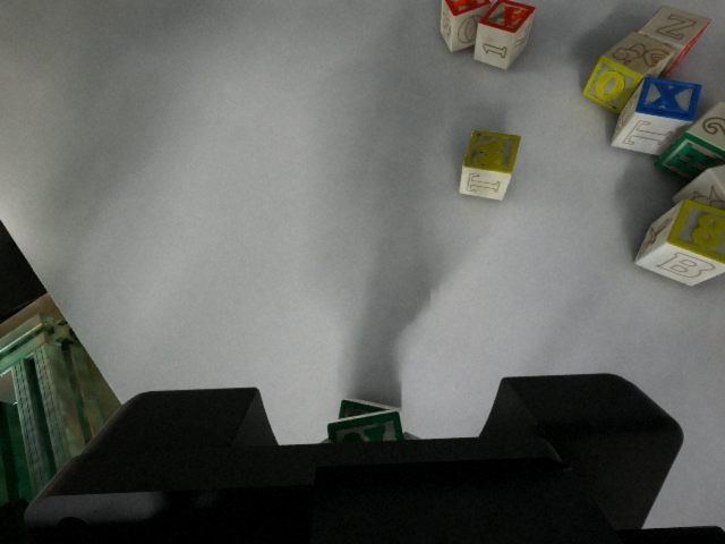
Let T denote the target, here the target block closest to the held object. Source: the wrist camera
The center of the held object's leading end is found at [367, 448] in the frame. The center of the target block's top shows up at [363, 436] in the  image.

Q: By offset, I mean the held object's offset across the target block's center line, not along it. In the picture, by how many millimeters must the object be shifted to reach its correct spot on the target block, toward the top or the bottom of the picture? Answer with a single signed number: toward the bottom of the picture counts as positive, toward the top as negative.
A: -4.5 mm
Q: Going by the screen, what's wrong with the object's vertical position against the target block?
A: It's low
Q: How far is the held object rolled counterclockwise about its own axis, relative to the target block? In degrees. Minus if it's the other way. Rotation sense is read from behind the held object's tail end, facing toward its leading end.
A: 20
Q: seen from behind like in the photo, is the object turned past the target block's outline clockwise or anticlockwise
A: anticlockwise
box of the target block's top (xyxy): [328, 398, 398, 478]
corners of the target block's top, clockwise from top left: [341, 398], [398, 411], [388, 478], [328, 462]
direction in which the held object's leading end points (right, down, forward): [0.00, 0.37, 0.93]
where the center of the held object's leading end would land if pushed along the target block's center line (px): [369, 446]
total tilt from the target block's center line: 11°
